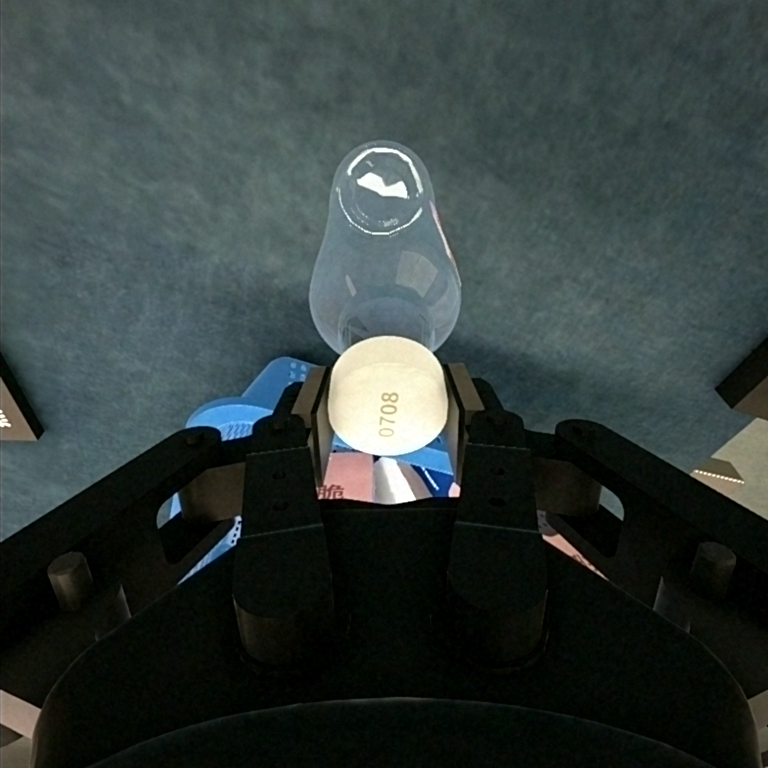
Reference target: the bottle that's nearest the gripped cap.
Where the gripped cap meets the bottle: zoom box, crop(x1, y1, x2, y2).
crop(300, 270, 470, 440)
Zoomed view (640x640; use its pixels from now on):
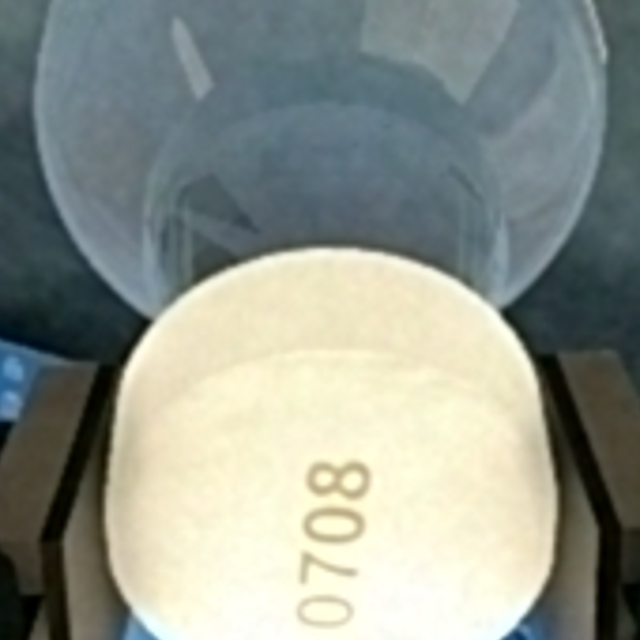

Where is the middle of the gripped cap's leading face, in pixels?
(328, 418)

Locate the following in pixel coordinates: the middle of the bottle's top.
(327, 314)

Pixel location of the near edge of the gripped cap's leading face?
(323, 240)

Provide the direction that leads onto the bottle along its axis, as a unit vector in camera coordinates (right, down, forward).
[-0.01, -0.63, 0.78]

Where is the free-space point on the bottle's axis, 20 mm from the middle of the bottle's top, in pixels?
(332, 457)

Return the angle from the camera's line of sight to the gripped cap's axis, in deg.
38°

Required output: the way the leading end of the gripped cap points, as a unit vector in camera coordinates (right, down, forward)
[-0.01, -0.62, 0.78]

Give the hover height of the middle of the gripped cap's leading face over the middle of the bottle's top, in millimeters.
11.9 mm

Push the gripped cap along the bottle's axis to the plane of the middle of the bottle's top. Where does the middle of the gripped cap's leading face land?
(326, 336)

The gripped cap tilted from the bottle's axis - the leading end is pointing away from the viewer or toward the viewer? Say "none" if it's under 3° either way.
none

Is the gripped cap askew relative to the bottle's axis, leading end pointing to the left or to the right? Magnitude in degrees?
0°

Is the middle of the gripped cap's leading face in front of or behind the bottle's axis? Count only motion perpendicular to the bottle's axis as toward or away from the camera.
behind

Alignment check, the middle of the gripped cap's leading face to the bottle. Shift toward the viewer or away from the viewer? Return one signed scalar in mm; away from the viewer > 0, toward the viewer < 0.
-2.4
